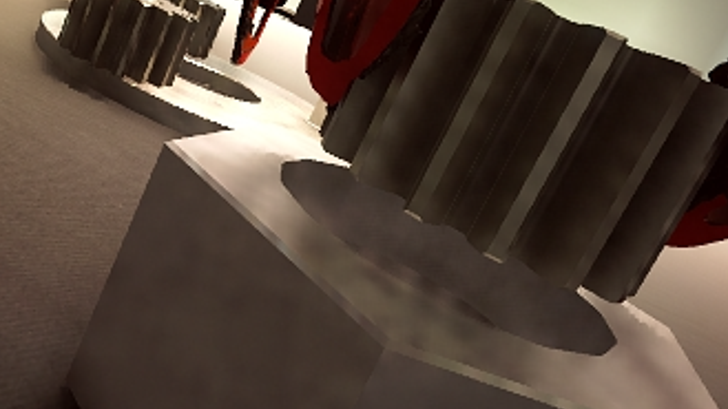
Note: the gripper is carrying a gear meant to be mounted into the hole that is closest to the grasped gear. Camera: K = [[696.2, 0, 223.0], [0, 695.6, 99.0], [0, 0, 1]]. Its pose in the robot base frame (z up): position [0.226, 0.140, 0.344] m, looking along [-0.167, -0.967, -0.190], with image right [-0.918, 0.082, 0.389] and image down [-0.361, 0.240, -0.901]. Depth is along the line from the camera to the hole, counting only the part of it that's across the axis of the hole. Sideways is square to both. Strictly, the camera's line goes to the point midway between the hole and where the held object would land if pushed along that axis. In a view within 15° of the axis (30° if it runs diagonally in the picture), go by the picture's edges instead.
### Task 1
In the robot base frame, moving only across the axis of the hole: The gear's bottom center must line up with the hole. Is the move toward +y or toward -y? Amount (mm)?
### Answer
+y, 3 mm
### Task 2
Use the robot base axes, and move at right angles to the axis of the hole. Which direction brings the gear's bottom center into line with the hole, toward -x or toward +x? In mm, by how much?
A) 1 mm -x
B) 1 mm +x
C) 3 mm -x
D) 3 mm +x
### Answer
D
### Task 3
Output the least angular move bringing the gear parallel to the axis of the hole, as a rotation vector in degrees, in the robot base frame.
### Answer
[0, 1, 0]
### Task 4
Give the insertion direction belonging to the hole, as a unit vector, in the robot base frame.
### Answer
[0.00, 0.00, -1.00]
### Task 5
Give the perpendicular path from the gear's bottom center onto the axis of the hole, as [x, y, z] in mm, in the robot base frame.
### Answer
[2.9, 3.1, 0.0]
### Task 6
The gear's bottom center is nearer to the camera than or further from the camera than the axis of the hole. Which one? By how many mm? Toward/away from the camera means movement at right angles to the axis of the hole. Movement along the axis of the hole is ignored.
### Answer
Further, 4 mm
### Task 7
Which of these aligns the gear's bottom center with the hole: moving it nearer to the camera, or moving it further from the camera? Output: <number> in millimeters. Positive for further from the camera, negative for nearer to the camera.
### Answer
-4
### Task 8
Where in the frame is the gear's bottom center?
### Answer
(463, 206)
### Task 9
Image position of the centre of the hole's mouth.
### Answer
(437, 240)
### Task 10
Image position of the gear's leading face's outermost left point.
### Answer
(321, 132)
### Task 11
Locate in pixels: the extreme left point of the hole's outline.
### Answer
(288, 160)
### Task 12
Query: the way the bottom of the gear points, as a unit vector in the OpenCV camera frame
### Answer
[-0.40, 0.90, 0.18]
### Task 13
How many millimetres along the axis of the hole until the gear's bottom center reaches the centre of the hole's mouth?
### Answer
5 mm
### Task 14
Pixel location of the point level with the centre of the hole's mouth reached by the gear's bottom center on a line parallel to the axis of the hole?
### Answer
(447, 237)
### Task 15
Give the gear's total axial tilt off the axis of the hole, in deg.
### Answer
0.9 degrees
